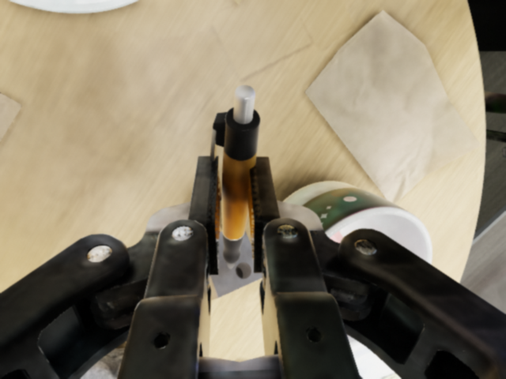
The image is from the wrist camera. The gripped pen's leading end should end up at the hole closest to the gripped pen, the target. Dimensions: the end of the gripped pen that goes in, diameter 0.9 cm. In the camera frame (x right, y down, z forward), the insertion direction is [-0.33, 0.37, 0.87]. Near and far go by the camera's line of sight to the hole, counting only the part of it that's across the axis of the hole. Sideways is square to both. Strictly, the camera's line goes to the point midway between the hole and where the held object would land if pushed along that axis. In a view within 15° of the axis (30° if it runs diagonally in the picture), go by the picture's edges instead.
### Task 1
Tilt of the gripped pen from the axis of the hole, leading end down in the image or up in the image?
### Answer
Down
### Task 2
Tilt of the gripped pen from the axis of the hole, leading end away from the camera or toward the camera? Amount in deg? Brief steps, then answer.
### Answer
Leading end at (230, 266)
50 mm back along its center line: (233, 232)
If it were straight, that would be at (258, 250)
The difference has a component of 12.2 px toward the camera
At about 1.88 px/mm, that's 12.2 / 1.88 = 6.5 mm
Its tail end leans asin(6.5 / 50) = 7° that way, so its leading end points away from the camera
=> 7° away
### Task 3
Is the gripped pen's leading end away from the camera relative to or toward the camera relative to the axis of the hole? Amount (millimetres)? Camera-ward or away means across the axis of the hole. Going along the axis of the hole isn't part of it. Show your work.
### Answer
Leading end at (230, 266), hole at (243, 270)
Gap along the axis ≈ 4.1 mm
Pushed straight in, it lands at (228, 267)
Its miss has a component of 12.1 px toward the camera
Scale that way ≈ 1.5 px/mm
Offset = 12.1 / 1.5 = 8.1 mm
=> 8.1 mm toward
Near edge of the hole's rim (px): (236, 274)
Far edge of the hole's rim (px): (250, 266)
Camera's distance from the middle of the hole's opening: 21.9 cm
